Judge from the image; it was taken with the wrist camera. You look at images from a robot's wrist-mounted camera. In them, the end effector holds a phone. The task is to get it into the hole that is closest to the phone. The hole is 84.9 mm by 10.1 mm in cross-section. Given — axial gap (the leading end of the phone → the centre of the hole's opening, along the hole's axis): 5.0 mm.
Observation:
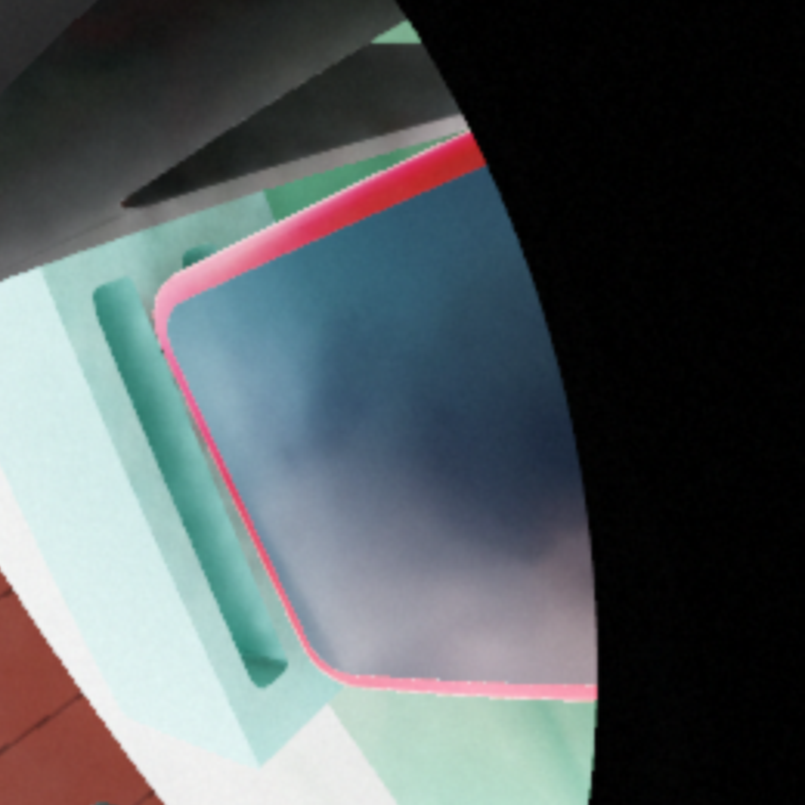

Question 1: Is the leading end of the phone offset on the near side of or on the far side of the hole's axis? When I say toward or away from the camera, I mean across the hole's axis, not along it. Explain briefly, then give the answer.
Leading end at [244, 496], hole at [196, 498]
Gap along the axis ≈ 5.0 mm
Pushed straight in, it lands at [226, 495]
Its miss has a component of 30.2 px to the far side
Scale that way ≈ 4.18 px/mm
Offset = 30.2 / 4.18 = 7.2 mm
Answer: Far side
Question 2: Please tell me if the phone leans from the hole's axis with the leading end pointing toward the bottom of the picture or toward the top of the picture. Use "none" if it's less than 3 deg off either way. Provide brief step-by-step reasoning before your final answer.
Leading end at [244, 496]
50 mm back along its center line: [474, 461]
If it were straight, that would be at [477, 495]
The difference has a component of 34.2 px toward the top of the picture
At about 7.1 px/mm, that's 34.2 / 7.1 = 4.8 mm
Its rear end leans asin(4.8 / 50) = 6° that way, so its leading end points toward the bottom of the picture
Answer: Down
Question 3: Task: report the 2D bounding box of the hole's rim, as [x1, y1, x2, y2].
[99, 281, 282, 687]
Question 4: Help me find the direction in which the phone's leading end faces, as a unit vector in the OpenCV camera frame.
[-0.62, 0.19, 0.76]
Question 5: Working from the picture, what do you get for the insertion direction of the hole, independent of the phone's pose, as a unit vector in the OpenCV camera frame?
[-0.62, 0.10, 0.77]
